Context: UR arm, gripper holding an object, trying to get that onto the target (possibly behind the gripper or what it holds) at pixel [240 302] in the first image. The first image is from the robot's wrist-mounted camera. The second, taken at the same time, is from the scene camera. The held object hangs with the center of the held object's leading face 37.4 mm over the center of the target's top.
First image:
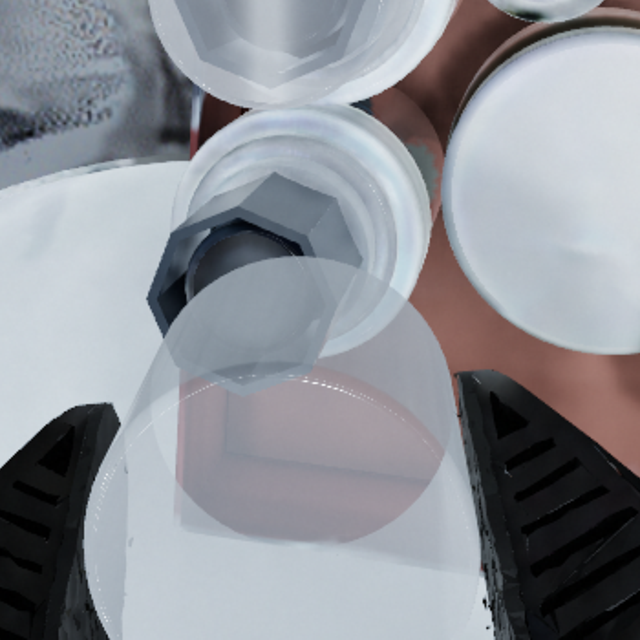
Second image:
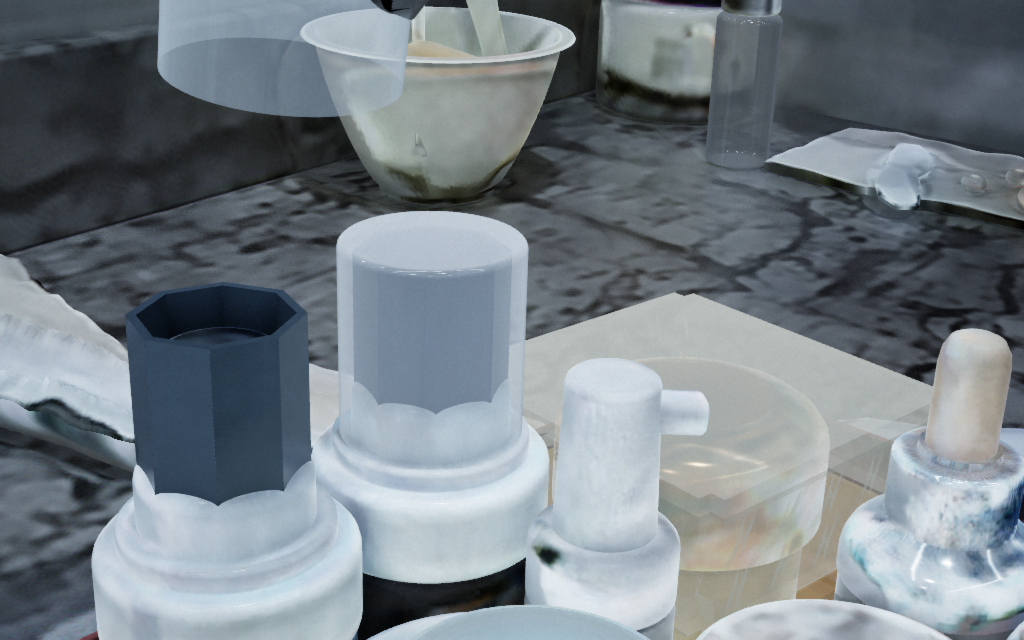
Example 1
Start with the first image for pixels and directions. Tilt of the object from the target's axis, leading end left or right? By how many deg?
left, 8°
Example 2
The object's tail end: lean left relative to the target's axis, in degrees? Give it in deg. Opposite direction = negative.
-8
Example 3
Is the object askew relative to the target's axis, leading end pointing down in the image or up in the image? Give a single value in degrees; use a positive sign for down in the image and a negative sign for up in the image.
1
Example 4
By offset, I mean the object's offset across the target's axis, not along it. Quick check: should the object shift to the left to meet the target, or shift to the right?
It should shift to the left.
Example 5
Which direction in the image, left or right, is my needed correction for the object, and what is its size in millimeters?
Left, 14.9 mm
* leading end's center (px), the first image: [300, 404]
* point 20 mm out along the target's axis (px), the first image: [202, 350]
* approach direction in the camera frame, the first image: [0.22, -0.14, 0.97]
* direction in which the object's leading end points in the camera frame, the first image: [0.09, -0.13, 0.99]
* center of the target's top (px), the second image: [216, 313]
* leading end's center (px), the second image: [282, 74]
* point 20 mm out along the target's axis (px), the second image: [209, 181]
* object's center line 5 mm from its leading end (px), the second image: [284, 37]
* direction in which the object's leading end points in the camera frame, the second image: [-0.14, 0.88, 0.45]
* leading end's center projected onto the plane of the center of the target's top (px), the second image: [290, 340]
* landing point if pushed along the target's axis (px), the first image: [352, 303]
